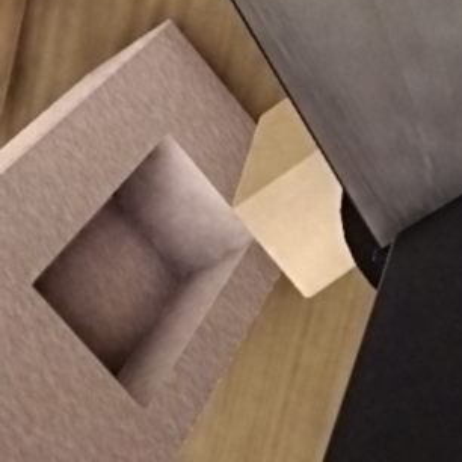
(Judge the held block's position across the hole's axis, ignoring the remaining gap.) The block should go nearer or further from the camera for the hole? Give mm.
Nearer, 3 mm.
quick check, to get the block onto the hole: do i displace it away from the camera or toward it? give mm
toward the camera, 3 mm
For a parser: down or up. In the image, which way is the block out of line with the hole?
down
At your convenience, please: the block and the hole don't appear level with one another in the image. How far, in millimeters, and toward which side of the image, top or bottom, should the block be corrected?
Toward the top, 2 mm
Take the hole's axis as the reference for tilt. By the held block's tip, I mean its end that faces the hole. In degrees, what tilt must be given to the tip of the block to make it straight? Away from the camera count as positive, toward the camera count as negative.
+16°
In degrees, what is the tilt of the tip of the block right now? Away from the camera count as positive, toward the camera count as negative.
-16°
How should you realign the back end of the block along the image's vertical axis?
Tilt it down
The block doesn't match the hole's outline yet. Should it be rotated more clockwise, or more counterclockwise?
It should be rotated more clockwise.
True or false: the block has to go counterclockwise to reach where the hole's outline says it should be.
False.
